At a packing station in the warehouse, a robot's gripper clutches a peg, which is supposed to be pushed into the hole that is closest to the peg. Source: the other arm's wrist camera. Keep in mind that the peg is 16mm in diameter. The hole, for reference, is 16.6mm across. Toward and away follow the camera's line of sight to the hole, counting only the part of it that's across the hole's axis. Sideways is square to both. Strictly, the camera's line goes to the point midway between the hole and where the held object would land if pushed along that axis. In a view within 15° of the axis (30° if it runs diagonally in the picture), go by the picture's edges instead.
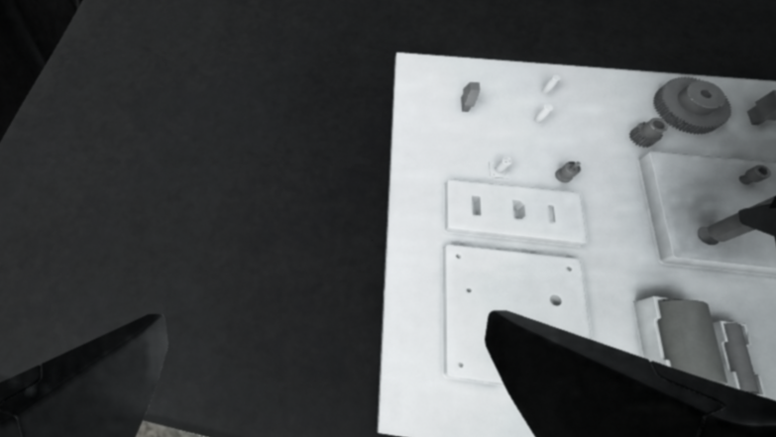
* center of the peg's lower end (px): (717, 233)
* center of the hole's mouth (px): (708, 235)
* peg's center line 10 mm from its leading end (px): (730, 227)
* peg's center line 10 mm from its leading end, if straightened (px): (730, 228)
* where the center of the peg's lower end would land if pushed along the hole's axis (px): (707, 237)
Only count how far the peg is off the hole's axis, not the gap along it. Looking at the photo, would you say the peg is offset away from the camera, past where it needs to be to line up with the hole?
No
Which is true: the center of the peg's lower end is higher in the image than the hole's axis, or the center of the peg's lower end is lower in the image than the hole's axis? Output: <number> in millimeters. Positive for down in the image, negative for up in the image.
0.9
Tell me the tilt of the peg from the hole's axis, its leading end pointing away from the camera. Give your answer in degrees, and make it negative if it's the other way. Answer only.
-1
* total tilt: 1°
